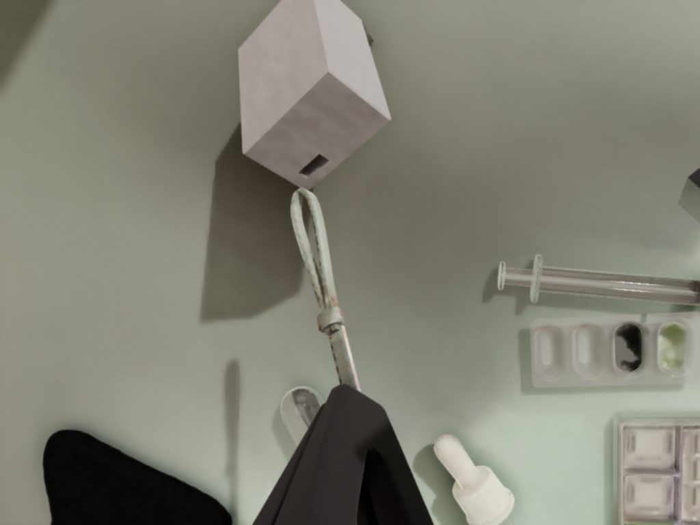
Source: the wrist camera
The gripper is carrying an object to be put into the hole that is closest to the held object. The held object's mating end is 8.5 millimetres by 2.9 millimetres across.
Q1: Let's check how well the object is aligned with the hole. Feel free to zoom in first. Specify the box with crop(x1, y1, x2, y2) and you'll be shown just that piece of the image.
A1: crop(200, 100, 430, 330)
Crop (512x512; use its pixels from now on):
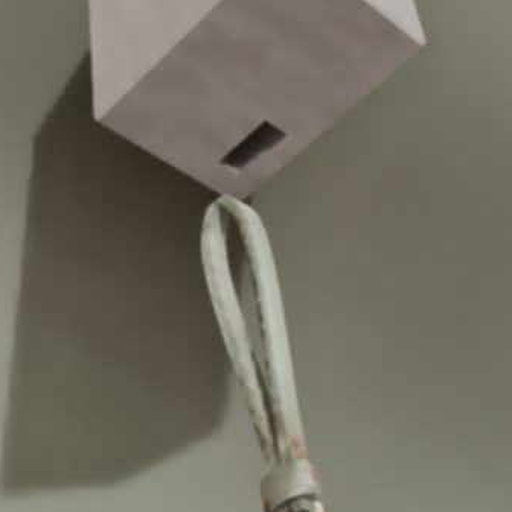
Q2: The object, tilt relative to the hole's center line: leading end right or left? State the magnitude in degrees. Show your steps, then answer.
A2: Leading end at (223, 204)
30 mm back along its center line: (273, 407)
If it were straight, that would be at (248, 392)
The difference has a component of 22.7 px right
At about 8.85 px/mm, that's 22.7 / 8.85 = 2.6 mm
Its back end leans asin(2.6 / 30) = 5° that way, so its leading end points left
Answer: Left, 5 deg
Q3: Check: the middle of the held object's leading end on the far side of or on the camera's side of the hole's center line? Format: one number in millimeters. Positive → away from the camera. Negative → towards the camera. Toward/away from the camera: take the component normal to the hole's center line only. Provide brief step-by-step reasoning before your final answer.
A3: Leading end at (223, 204), hole at (252, 148)
Gap along the axis ≈ 16.1 mm
Pushed straight in, it lands at (212, 120)
Its miss has a component of 33.4 px towards the camera
Scale that way ≈ 5.58 px/mm
Offset = 33.4 / 5.58 = 6.0 mm
Answer: -6.0
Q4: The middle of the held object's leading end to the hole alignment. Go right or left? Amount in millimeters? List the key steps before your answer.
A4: Leading end at (223, 204), hole at (252, 148)
Gap along the axis ≈ 16.1 mm
Pushed straight in, it lands at (212, 120)
Its miss has a component of 35.1 px left
Scale that way ≈ 7.36 px/mm
Offset = 35.1 / 7.36 = 4.8 mm
Answer: Right, 4.8 mm
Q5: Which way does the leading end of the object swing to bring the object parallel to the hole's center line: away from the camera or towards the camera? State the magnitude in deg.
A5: Away, 8 deg
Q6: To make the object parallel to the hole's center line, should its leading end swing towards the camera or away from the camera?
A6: Away
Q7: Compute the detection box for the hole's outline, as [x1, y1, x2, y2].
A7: [217, 120, 287, 175]
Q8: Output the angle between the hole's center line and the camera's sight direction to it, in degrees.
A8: 42 deg
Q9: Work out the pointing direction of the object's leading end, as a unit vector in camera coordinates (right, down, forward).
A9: [-0.23, -0.84, 0.49]
